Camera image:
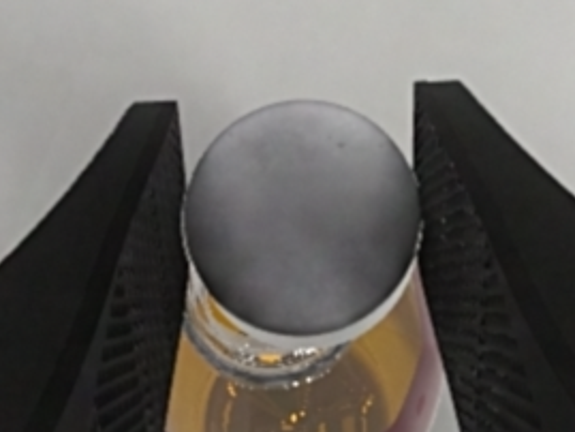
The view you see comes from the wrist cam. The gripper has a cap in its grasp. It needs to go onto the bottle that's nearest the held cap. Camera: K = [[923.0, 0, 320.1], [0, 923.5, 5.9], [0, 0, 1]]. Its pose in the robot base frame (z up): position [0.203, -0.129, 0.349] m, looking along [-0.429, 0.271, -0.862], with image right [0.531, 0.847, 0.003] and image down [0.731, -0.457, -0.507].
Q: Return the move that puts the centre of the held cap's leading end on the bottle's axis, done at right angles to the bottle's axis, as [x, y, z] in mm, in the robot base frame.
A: [-1.8, -5.2, 0.0]
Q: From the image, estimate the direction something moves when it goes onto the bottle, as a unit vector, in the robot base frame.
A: [0.00, 0.00, -1.00]
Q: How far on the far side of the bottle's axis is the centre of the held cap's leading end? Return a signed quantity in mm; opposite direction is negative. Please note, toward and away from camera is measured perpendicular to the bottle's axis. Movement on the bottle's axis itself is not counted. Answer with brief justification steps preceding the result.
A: Lower end at (305, 233), bottle at (268, 253)
Gap along the axis ≈ 5.2 mm
Pushed straight on, it lands at (306, 244)
Its miss has a component of 4.4 px away from the camera
Scale that way ≈ 7.04 px/mm
Offset = 4.4 / 7.04 = 0.6 mm
Final answer: 0.6
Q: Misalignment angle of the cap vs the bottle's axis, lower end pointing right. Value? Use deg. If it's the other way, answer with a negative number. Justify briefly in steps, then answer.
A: Lower end at (305, 233)
10 mm back along its center line: (302, 213)
If it were straight, that would be at (304, 210)
The difference has a component of 2.9 px left
At about 7.87 px/mm, that's 2.9 / 7.87 = 0.4 mm
Its tail end leans asin(0.4 / 10) = 2° that way, so its lower end points right
Final answer: 2
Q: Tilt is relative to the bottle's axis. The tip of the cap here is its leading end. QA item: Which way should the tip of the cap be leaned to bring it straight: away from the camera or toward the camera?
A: The tip should be leaned 2° toward the camera.
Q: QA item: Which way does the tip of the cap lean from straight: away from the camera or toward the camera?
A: The tip leans 2° away from the camera.
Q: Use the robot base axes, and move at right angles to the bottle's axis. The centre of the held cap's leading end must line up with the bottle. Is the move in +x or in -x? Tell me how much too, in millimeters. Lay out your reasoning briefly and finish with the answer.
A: Move right ≈ -5.5 mm, along [0.43, 0.90, 0.00]
Move away from the camera ≈ -0.6 mm, along [-0.90, 0.43, 0.00]
x: -5.5 × 0.43 + -0.6 × -0.9 = -1.8 mm
Final answer: -x, 1.8 mm
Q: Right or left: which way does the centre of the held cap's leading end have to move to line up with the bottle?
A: left
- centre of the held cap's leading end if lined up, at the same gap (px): (266, 242)
